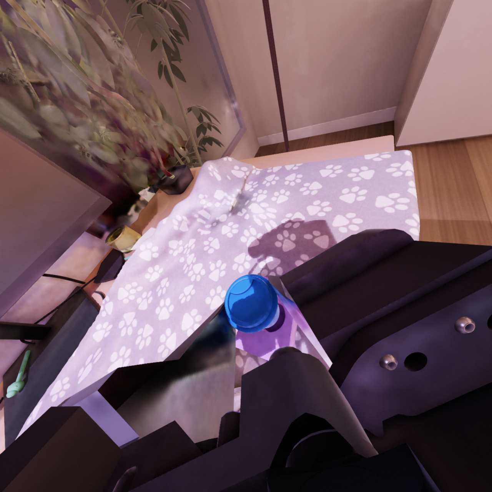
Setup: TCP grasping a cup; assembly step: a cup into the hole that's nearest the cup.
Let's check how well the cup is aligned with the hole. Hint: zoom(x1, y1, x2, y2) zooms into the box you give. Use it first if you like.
zoom(230, 260, 330, 360)
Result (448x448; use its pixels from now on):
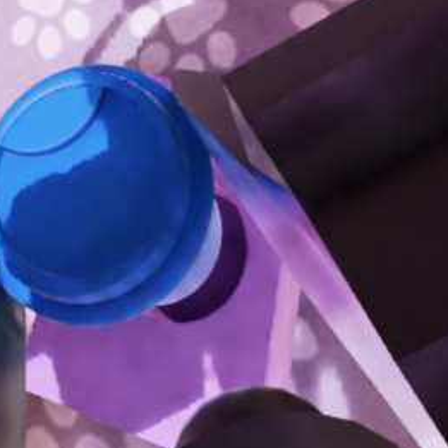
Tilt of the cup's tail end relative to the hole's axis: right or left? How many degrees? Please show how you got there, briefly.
Leading end at (154, 229)
30 mm back along its center line: (105, 195)
If it were straight, that would be at (105, 197)
The difference has a component of 0.1 px left
At about 5.79 px/mm, that's 0.1 / 5.79 = 0.0 mm
Its tail end leans asin(0.0 / 30) = 0° that way
=> 0 degrees
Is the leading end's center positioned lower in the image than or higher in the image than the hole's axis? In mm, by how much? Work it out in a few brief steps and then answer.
Leading end at (154, 229), hole at (174, 240)
Gap along the axis ≈ 25.0 mm
Pushed straight in, it lands at (184, 248)
Its miss has a component of 8.1 px down in the image
Scale that way ≈ 4.76 px/mm
Offset = 8.1 / 4.76 = 1.7 mm
=> lower, 1.7 mm
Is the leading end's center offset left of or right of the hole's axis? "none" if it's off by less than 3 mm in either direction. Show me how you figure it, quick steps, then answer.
Leading end at (154, 229), hole at (174, 240)
Gap along the axis ≈ 25.0 mm
Pushed straight in, it lands at (184, 248)
Its miss has a component of 9.4 px right
Scale that way ≈ 4.3 px/mm
Offset = 9.4 / 4.3 = 2.2 mm
=> none
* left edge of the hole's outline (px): (106, 245)
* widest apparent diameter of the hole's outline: 155 px
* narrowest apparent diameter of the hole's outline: 140 px
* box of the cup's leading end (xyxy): [90, 160, 223, 305]
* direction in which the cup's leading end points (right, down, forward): [0.36, 0.51, 0.78]
